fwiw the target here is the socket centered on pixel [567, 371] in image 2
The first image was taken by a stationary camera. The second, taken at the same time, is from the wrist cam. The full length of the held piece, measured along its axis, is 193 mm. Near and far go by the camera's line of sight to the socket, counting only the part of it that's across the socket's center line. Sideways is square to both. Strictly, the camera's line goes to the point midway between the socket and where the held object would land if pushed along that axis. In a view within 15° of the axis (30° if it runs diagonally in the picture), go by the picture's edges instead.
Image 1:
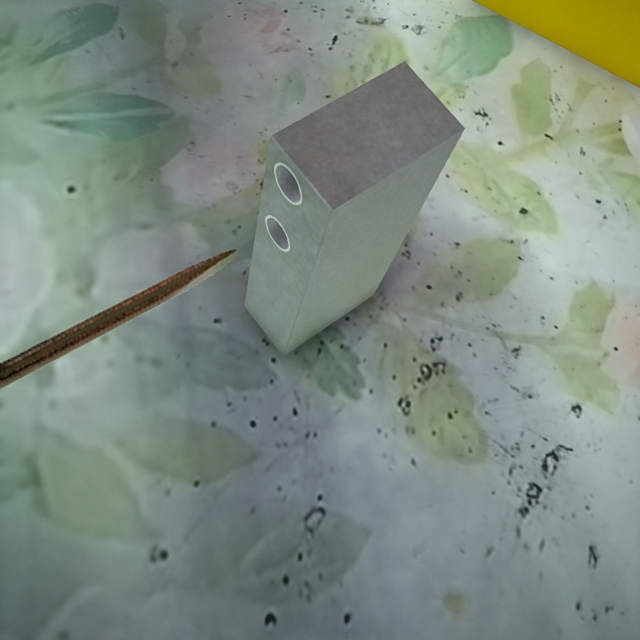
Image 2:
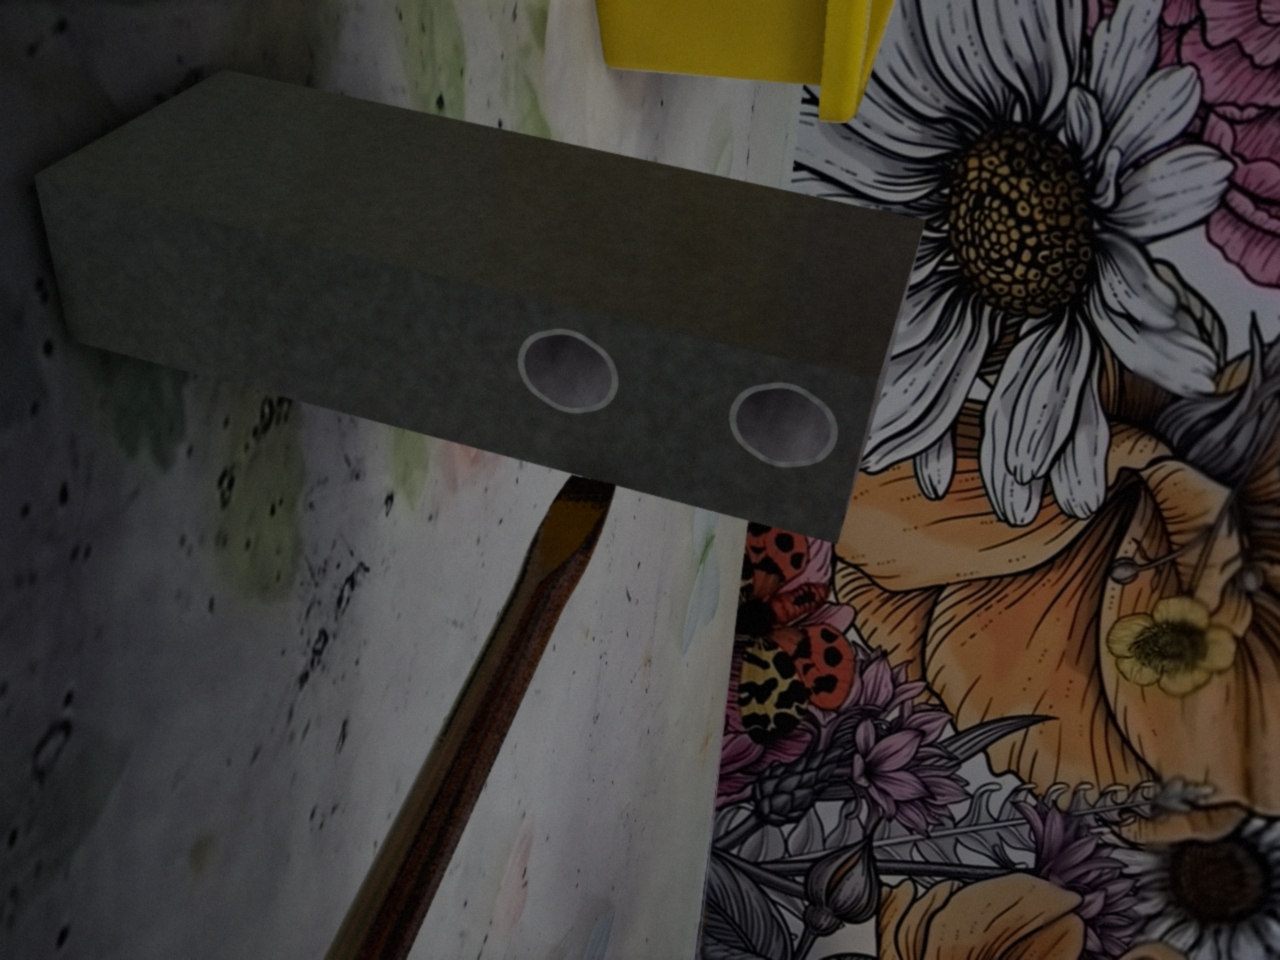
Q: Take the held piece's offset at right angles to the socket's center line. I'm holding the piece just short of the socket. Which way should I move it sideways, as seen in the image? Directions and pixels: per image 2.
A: Left.
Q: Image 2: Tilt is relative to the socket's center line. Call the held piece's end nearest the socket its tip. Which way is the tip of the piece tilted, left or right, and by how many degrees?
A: Left, 2 degrees
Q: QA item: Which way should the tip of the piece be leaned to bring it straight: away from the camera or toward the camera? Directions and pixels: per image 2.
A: The tip should be leaned 4° toward the camera.
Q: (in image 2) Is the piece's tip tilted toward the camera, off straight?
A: No.
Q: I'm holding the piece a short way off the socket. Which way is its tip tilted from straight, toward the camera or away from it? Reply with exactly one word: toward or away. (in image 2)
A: away
